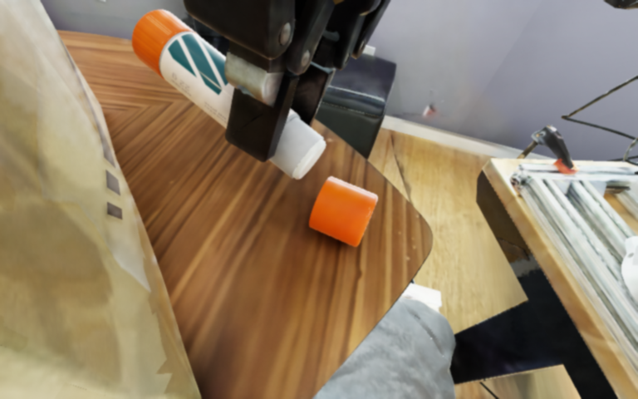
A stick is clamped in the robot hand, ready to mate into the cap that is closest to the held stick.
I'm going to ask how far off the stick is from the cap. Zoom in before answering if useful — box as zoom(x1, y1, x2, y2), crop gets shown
zoom(110, 30, 360, 280)
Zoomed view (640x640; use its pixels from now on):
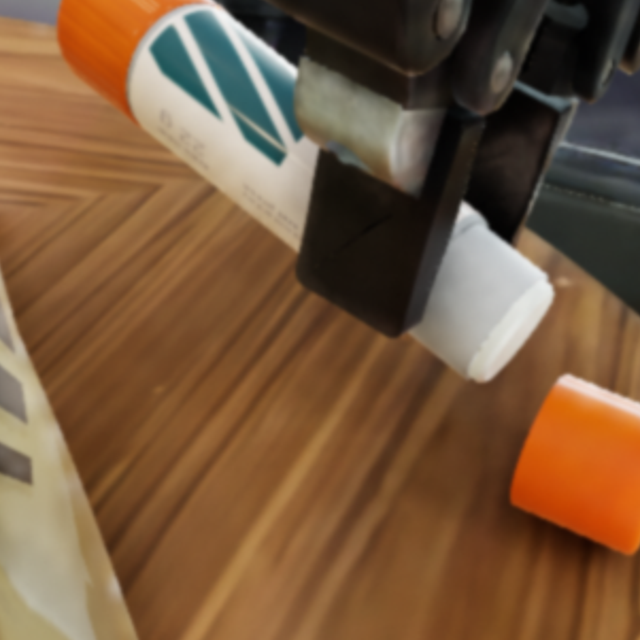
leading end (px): [520, 339]
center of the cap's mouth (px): [540, 439]
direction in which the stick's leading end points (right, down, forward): [0.78, 0.62, -0.02]
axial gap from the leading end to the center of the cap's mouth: 9.8 mm
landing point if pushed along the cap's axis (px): [568, 358]
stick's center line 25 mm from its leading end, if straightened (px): [403, 292]

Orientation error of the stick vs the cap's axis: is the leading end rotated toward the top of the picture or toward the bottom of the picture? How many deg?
16.3 degrees down

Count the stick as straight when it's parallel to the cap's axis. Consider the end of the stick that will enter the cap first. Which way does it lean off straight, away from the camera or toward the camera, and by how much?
Away from the camera, 7.9°

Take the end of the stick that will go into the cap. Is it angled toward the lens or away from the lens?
Away from the lens

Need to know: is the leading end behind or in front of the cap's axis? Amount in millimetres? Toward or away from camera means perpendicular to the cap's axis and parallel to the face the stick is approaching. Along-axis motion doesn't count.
Unclear from this view: somewhere between 14.0 mm in front and 3.0 mm in front. A closer look or another angle would help.
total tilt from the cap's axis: 18.0 degrees
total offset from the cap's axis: 17.3 mm
